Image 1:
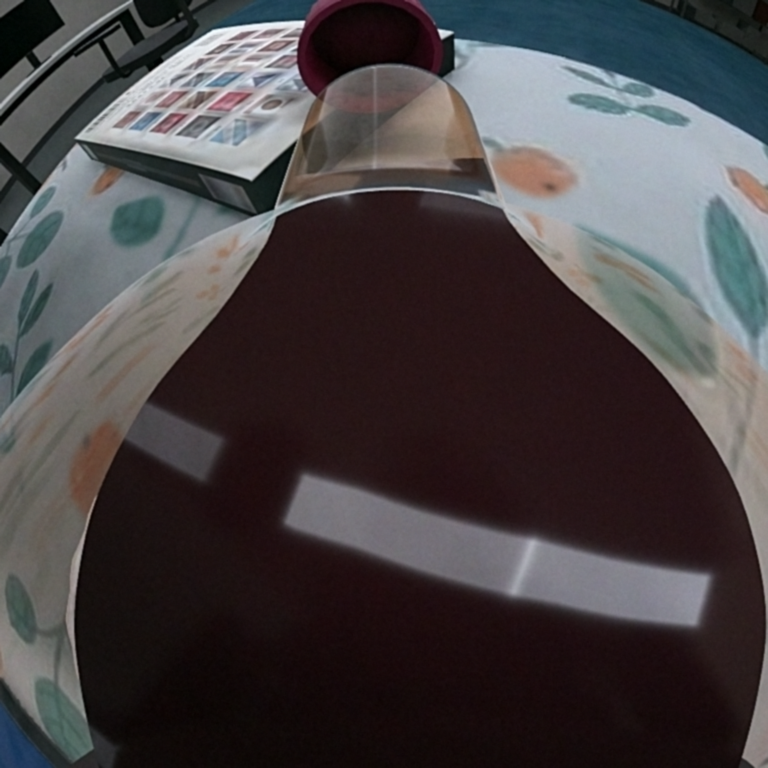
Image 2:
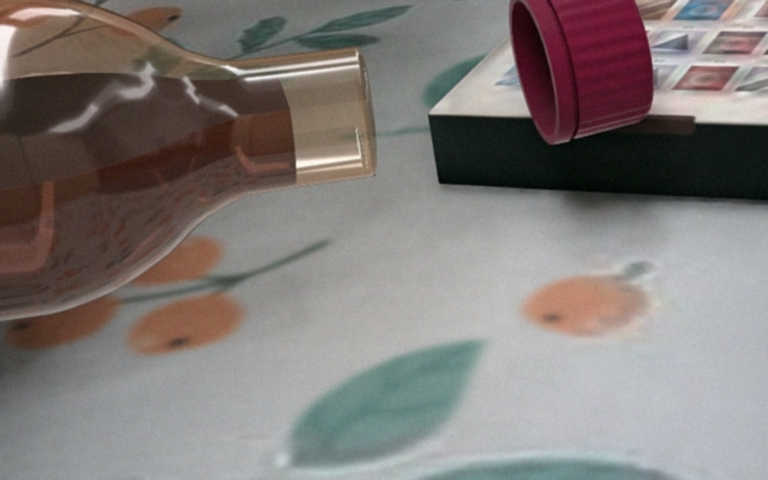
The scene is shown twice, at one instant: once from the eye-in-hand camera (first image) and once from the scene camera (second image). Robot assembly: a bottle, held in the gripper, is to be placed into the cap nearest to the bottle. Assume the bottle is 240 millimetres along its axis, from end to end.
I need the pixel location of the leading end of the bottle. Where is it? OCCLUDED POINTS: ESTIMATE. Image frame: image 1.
(389, 140)
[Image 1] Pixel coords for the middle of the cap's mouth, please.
(370, 57)
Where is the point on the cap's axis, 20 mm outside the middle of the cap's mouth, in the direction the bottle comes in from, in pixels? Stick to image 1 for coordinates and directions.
(378, 97)
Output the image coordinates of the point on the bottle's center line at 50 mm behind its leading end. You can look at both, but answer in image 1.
(403, 521)
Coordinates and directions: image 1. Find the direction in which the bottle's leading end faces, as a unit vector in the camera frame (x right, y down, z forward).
[-0.01, -0.92, 0.39]
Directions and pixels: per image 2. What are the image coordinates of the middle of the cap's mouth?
(534, 68)
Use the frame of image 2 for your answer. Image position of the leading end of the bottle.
(366, 111)
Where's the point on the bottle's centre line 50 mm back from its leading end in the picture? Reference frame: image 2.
(106, 144)
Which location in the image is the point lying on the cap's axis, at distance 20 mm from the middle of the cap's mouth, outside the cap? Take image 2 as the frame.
(436, 93)
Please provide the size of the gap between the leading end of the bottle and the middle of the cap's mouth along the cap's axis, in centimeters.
3.42 cm
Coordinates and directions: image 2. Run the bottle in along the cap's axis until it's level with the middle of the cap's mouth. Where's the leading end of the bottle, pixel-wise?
(534, 68)
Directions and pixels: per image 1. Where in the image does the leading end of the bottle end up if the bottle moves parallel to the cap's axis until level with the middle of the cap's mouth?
(371, 56)
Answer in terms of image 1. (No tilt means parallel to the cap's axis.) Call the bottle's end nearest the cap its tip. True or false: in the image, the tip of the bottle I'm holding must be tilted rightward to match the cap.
False
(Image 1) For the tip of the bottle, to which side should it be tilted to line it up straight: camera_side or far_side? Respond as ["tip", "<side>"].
["tip", "camera_side"]
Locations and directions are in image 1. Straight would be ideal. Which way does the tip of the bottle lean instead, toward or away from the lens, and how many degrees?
Away from the lens, 5.8°
